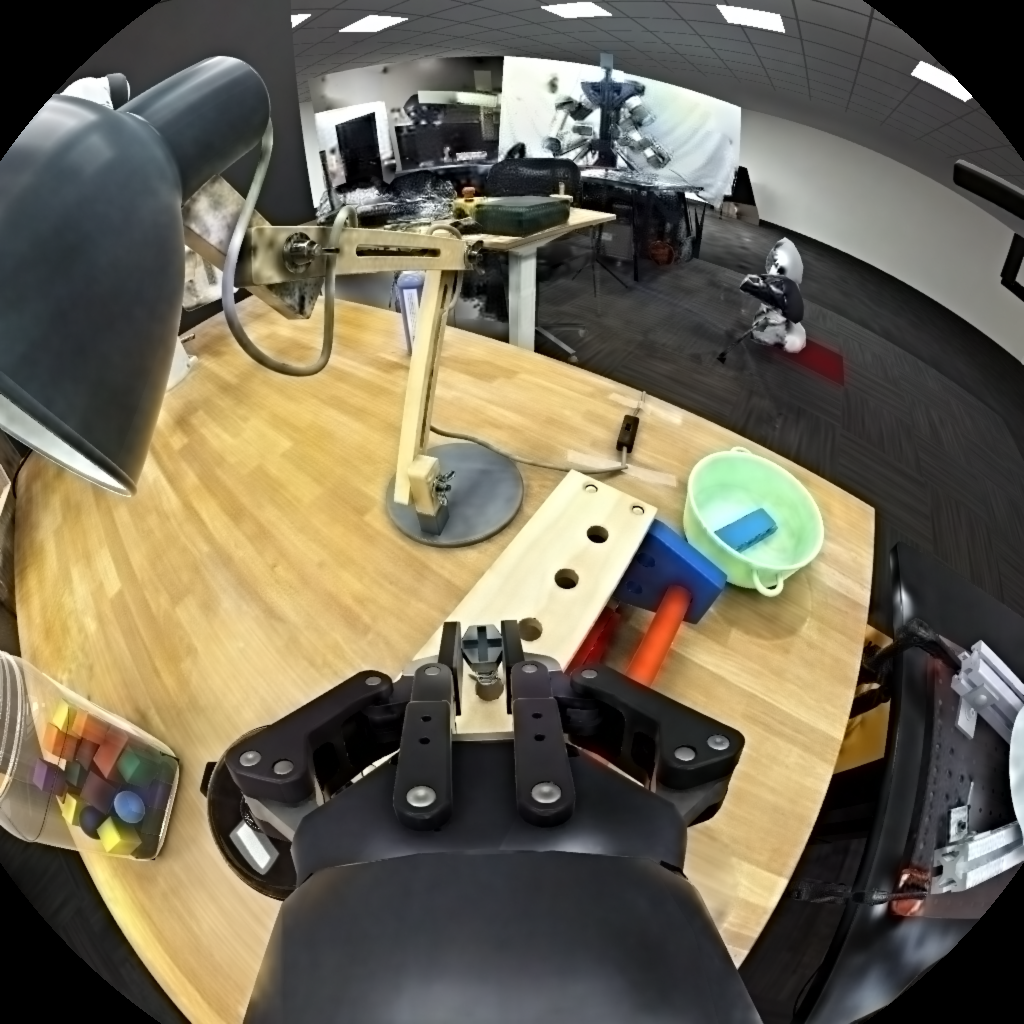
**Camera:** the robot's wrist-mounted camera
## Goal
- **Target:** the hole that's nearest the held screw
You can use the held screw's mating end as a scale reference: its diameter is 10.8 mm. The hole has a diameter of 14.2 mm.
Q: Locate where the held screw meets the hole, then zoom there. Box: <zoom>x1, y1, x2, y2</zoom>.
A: <zoom>430, 640, 530, 740</zoom>
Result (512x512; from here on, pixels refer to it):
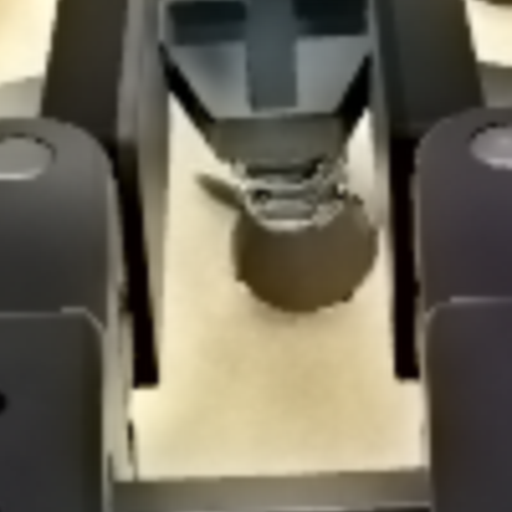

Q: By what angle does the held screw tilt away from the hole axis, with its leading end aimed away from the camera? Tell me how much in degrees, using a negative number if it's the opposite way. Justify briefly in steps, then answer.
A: Leading end at [295, 202]
50 mm back along its center line: [269, 24]
If it were straight, that would be at [260, 10]
The difference has a component of 14.9 px closer to the camera
At about 11.41 px/mm, that's 14.9 / 11.41 = 1.3 mm
Its top leans asin(1.3 / 50) = 1° that way, so its leading end points farther from the camera
Final answer: 1

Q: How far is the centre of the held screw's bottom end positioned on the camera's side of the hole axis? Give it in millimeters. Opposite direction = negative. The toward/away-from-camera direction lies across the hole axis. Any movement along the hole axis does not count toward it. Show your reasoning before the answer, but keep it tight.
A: Leading end at [295, 202], hole at [302, 244]
Gap along the axis ≈ 3.3 mm
Pushed straight in, it lands at [297, 212]
Its miss has a component of 32.6 px farther from the camera
Scale that way ≈ 9.24 px/mm
Offset = 32.6 / 9.24 = 3.5 mm
Final answer: -3.5

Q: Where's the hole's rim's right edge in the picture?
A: [373, 232]

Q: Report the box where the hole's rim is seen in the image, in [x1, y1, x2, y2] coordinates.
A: [230, 178, 374, 311]

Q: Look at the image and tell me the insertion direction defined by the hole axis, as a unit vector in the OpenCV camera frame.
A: [0.01, 0.65, 0.76]
